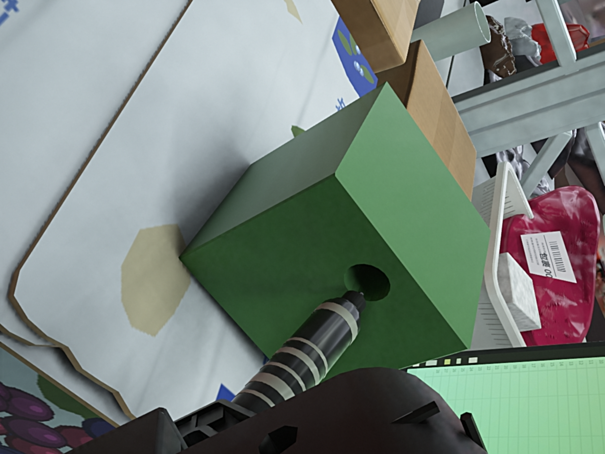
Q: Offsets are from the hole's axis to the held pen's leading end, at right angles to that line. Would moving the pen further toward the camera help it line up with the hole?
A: Yes
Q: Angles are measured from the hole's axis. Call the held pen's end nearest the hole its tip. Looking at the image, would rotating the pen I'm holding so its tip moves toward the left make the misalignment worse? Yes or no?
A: No
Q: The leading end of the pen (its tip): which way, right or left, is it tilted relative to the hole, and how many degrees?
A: Right, 13°
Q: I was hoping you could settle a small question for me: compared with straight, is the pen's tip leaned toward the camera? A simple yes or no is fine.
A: No
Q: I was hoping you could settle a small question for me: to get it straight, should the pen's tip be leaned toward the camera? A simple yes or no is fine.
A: Yes
